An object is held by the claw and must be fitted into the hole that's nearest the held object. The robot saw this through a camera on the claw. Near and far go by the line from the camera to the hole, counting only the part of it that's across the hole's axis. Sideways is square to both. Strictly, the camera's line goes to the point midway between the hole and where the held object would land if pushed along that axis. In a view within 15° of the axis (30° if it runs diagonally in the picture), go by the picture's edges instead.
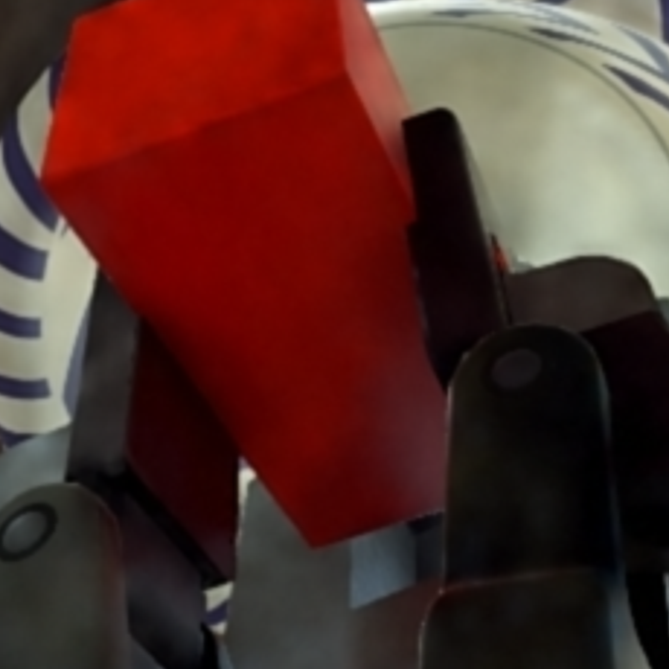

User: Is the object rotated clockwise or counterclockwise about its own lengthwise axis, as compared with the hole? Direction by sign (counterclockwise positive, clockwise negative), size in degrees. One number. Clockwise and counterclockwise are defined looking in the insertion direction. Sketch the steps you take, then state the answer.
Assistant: Across its leading end, its midline runs from (305, 462) to (522, 393)
Matched to the hole, that would run from (305, 462) to (522, 393)
So it's rolled about 0°
Answer: 0
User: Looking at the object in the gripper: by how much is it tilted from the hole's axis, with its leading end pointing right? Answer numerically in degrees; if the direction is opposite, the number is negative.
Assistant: -4
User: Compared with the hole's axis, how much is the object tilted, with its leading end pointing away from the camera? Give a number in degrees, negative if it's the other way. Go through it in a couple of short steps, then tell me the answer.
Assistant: If it were straight, the object would be seen about 57° from end-on
It's seen about 44° from end-on
Its tail end leans 57 - 44 = 13° towards the camera, so its leading end points away from the camera
Answer: 13
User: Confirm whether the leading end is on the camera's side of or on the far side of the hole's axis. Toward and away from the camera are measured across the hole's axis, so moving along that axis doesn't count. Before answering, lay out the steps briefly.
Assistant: Leading end at (412, 428), hole at (451, 484)
Gap along the axis ≈ 9.4 mm
Pushed straight in, it lands at (446, 477)
Its miss has a component of 8.1 px away from the camera
Scale that way ≈ 4.55 px/mm
Offset = 8.1 / 4.55 = 1.8 mm
Answer: far side
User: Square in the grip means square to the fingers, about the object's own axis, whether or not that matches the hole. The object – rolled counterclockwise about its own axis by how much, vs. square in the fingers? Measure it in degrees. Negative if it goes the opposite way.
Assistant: -1
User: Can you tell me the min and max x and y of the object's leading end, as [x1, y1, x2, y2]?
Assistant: [302, 314, 541, 555]
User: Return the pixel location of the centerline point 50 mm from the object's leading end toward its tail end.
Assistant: (238, 123)
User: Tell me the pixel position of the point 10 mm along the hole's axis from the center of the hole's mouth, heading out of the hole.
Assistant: (415, 431)
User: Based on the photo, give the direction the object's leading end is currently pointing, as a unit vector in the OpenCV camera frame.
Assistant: [0.33, 0.67, 0.67]
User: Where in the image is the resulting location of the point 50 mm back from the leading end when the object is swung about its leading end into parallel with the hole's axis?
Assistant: (187, 107)
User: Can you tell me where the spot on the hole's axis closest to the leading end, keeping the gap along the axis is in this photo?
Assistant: (417, 434)
